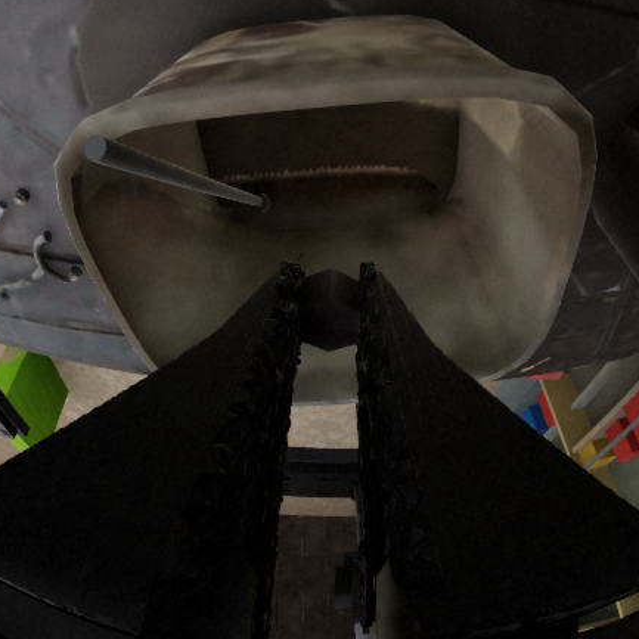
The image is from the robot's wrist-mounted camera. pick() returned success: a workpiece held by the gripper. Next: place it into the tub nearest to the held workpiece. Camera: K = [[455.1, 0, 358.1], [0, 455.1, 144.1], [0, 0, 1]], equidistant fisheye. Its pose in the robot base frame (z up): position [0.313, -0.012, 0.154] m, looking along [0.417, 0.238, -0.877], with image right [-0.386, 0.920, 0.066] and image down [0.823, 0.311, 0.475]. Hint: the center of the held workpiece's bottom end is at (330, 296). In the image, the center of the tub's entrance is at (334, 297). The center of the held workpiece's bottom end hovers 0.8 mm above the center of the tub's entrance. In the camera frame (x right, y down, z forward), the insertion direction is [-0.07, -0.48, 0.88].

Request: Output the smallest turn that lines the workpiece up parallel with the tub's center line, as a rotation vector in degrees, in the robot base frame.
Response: [-4, 0, 0]
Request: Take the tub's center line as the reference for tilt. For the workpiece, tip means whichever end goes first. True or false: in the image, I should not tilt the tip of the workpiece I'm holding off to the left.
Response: False
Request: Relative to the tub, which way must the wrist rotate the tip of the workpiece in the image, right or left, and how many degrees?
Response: Left, 4 degrees
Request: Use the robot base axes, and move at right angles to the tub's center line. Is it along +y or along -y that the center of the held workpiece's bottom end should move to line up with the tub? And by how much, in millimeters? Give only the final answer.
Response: 1.2 mm +y
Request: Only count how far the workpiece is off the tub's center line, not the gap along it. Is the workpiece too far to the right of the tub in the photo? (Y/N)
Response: N
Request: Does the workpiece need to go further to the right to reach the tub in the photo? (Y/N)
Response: Y
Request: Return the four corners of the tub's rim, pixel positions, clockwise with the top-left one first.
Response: (43, 135), (598, 88), (524, 372), (177, 398)
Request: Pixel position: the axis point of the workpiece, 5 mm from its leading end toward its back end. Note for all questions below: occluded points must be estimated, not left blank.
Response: (329, 312)
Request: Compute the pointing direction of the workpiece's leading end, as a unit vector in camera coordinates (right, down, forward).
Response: [0.00, -0.46, 0.89]
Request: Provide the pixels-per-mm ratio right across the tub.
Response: 4.4
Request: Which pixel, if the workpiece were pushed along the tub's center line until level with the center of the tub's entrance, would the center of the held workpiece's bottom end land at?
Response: (330, 294)
